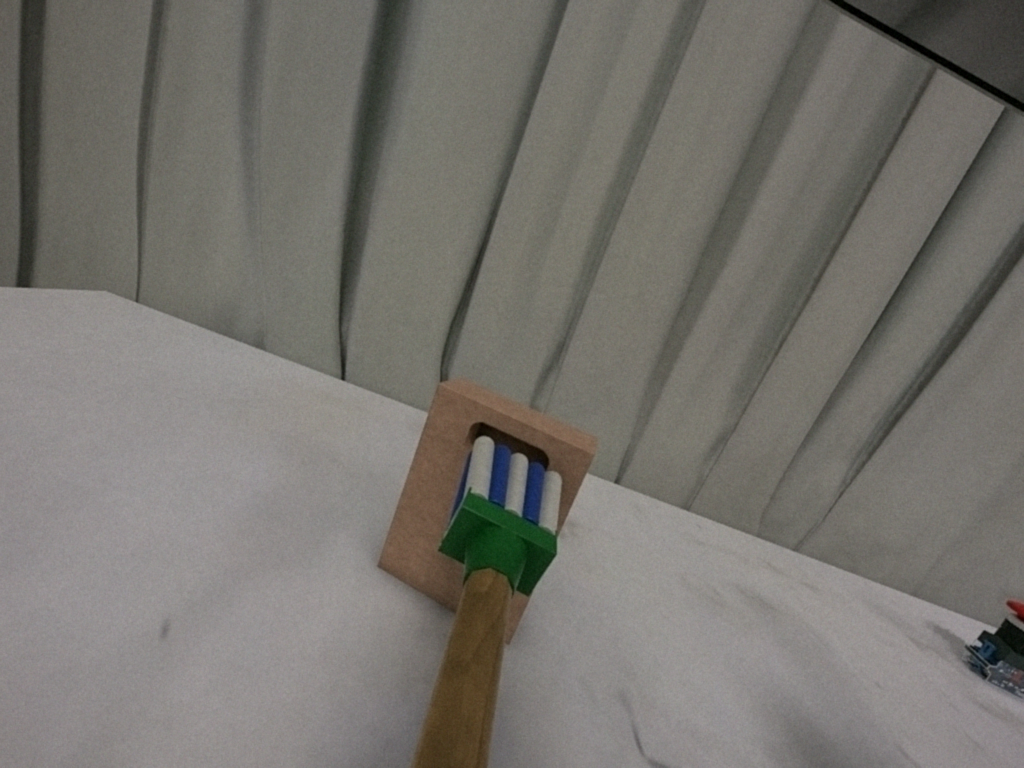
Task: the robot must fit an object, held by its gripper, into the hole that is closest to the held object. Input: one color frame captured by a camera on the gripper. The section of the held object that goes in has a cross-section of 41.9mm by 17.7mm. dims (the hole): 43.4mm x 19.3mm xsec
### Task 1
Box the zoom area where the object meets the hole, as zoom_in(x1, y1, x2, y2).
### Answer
zoom_in(170, 208, 730, 768)
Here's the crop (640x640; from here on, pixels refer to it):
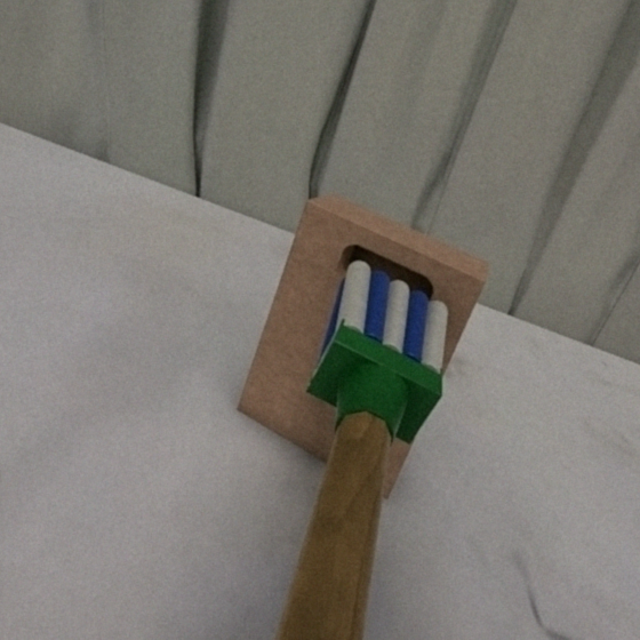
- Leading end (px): [393, 297]
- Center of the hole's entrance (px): [383, 279]
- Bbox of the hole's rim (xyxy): [336, 244, 433, 315]
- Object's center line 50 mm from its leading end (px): [374, 385]
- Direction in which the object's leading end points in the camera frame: [0.11, -0.27, 0.96]
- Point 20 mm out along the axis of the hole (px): [368, 294]
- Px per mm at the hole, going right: 2.2
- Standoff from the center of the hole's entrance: 19.5 mm
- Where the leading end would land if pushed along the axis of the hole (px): [405, 282]
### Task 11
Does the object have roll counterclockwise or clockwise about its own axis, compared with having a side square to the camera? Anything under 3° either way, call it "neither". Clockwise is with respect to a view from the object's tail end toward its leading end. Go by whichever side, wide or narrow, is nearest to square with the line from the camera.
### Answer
Clockwise
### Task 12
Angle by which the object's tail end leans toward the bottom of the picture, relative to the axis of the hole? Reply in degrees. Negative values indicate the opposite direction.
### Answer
9
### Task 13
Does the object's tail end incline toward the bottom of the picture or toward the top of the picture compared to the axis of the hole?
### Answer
Down
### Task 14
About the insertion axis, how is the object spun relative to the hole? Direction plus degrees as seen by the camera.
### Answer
CW 7°
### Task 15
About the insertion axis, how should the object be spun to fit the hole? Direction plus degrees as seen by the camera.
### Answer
CCW 7°
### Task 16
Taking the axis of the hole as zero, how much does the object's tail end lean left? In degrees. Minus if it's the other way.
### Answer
-9
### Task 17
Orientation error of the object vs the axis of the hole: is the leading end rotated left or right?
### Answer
Left
